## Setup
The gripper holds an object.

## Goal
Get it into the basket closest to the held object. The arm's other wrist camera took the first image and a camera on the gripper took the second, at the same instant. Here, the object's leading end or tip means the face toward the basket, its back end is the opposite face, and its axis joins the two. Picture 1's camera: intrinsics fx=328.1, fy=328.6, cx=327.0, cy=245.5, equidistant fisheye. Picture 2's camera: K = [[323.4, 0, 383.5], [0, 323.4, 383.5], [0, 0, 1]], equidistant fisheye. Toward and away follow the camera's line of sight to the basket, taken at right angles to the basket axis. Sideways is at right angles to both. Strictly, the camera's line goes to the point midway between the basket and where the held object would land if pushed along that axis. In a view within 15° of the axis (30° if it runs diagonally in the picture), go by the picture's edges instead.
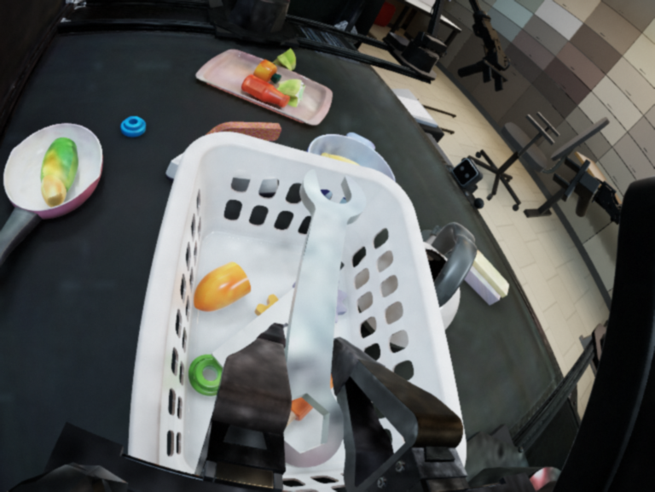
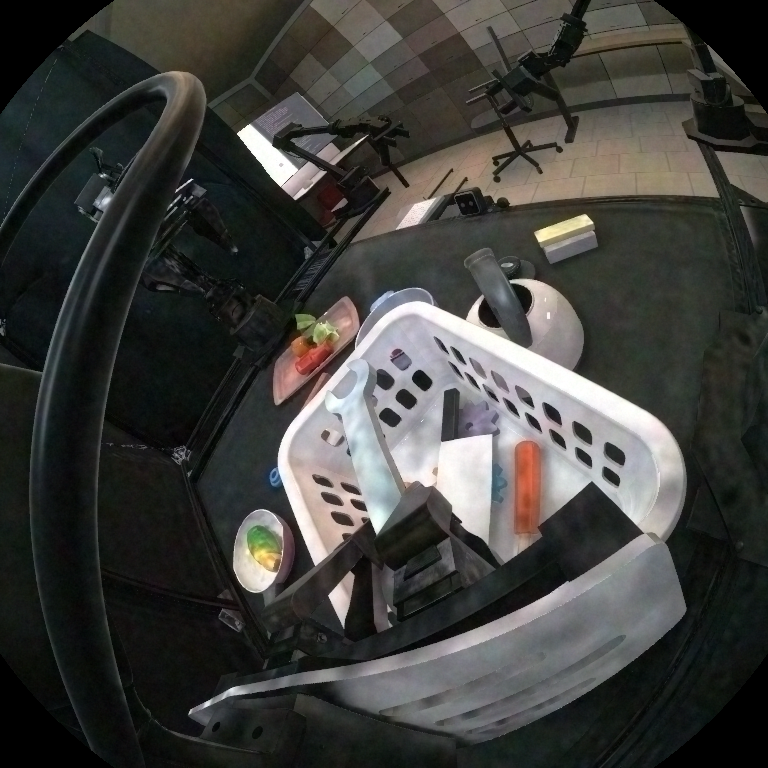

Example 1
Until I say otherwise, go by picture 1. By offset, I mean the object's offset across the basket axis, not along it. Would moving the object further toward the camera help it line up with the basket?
No

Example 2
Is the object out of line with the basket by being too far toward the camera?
Yes

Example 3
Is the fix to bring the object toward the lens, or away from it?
Away from the lens, 7.3 mm.

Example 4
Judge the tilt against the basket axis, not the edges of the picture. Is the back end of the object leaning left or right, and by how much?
Left, 4.1°

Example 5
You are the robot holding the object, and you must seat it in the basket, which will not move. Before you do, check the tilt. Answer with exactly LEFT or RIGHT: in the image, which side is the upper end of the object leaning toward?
LEFT

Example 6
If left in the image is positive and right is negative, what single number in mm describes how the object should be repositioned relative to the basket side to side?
-3.5 mm

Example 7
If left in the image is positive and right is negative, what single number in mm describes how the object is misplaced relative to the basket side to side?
+3.5 mm
